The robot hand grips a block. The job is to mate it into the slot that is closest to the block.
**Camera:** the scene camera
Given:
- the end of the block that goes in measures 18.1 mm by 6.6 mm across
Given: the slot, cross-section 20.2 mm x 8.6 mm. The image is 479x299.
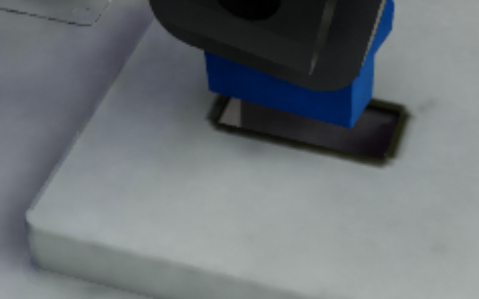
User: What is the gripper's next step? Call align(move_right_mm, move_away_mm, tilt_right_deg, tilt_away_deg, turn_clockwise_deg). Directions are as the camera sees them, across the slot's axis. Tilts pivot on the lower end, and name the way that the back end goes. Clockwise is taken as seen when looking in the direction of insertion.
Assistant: align(2.2, 0.2, 3, -2, -7)
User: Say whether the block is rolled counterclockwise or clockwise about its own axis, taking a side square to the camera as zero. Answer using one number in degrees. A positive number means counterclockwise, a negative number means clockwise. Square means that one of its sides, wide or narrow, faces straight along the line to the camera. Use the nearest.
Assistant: -24.8
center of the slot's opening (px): [308, 115]
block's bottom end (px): [290, 93]
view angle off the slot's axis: 47.5°
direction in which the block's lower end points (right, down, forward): [-0.02, 0.69, 0.72]
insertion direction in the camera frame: [-0.07, 0.66, 0.75]
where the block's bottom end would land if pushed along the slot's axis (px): [290, 116]
